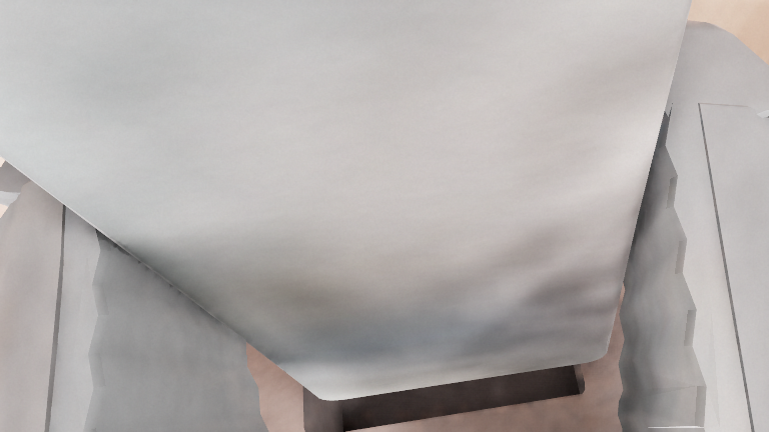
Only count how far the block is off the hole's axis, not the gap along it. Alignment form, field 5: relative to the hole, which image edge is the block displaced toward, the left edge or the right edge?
Right edge
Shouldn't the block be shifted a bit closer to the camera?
Yes
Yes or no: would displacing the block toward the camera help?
Yes
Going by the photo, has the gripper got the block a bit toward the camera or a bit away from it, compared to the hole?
A bit away from the camera, 2.3 mm.
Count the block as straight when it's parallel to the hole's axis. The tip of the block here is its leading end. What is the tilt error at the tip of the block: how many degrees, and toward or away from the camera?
7° away from the camera
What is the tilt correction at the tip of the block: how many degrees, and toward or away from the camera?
7° toward the camera
